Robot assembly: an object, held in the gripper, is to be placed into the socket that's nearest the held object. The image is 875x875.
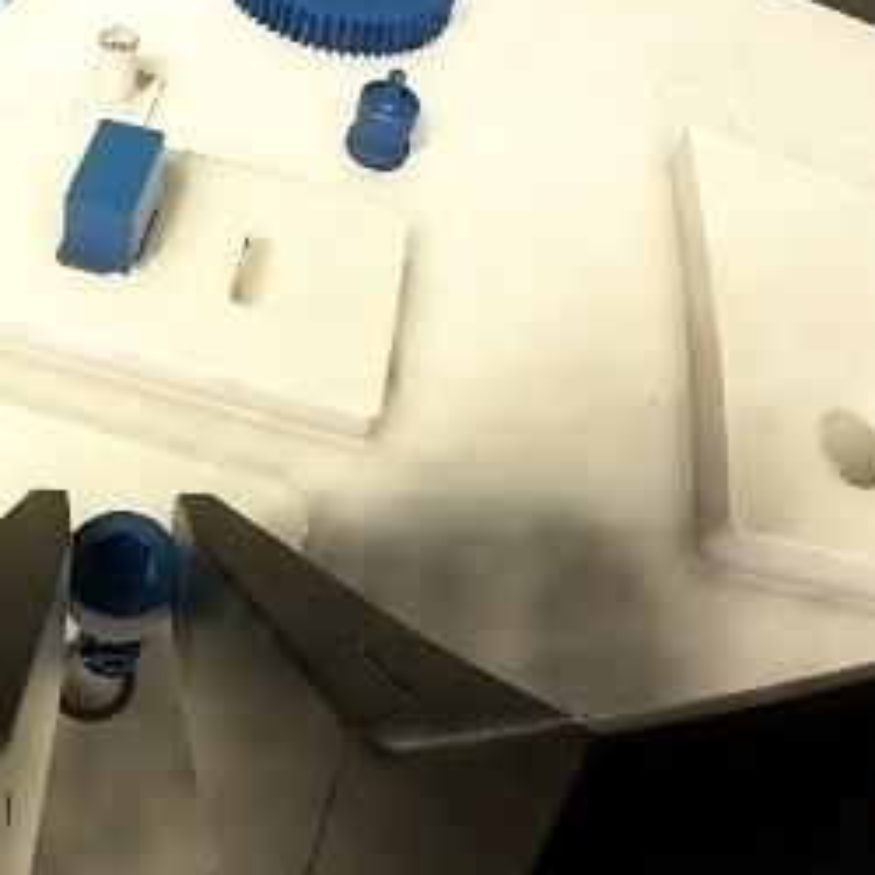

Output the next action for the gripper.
Move the object 1.9 mm to the left and 1.5 mm nearer to the camera. Then push it straight in.
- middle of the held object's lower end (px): (109, 647)
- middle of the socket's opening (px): (90, 679)
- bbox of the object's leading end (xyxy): [77, 618, 141, 677]
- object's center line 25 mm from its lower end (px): (120, 574)
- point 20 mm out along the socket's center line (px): (95, 634)
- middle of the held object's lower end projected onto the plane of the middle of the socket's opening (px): (105, 670)
